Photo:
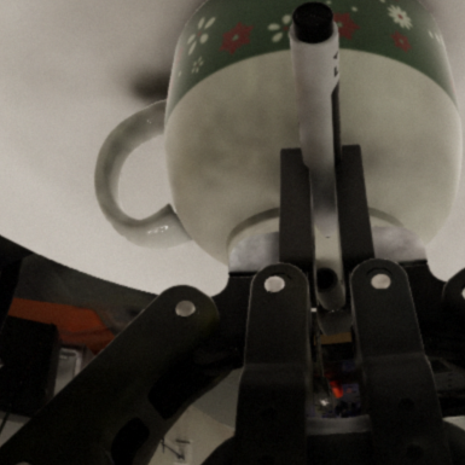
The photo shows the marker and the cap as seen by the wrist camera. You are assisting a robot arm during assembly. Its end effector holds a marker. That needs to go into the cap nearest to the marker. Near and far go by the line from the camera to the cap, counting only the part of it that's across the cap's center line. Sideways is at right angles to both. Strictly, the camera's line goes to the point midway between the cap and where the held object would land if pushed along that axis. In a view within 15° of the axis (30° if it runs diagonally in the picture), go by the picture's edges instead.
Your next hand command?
Swing the marker's tail end 9 deg left and 4 deg to the far side, pivoting on its leading end. Shift the marker 7.3 mm left and 4.2 mm to the far side. Then push it straight in.

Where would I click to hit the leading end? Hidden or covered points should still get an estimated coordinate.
(327, 237)

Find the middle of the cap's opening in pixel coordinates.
(323, 279)

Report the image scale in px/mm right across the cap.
2.8

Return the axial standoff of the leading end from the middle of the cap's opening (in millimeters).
33.6 mm

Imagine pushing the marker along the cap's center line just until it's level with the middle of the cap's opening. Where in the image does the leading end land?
(347, 280)

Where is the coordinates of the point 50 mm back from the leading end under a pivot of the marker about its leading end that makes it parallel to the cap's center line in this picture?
(287, 142)

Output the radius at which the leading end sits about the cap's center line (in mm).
8.4 mm
